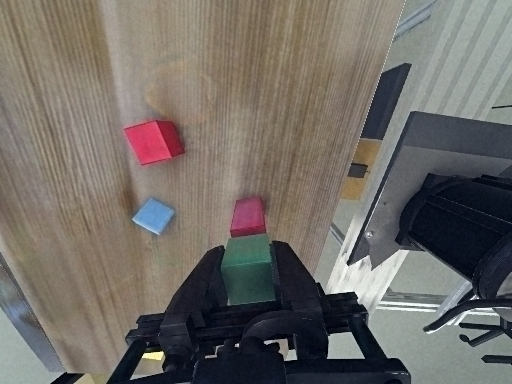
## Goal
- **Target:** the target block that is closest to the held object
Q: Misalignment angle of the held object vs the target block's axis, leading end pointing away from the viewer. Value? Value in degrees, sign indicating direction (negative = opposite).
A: 5
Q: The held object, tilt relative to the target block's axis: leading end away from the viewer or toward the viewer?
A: away
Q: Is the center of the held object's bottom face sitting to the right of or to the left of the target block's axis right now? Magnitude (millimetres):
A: 0.4 mm right
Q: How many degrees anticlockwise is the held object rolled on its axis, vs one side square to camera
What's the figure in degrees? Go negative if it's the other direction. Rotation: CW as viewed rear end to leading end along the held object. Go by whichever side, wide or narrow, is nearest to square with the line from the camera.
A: 11
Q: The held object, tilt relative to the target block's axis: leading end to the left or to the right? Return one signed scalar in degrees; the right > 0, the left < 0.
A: 1
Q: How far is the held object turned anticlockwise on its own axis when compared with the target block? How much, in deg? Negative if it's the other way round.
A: 0
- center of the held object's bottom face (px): x=250, y=251
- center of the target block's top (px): x=250, y=243
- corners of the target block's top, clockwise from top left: x=229, y=231, x=265, y=225, x=270, y=254, x=236, y=259
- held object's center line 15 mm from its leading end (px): x=250, y=266
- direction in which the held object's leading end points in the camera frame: [-0.01, -0.29, 0.96]
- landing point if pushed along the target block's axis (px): x=250, y=242
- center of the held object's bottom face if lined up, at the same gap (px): x=250, y=252
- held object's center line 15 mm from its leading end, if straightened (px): x=250, y=267
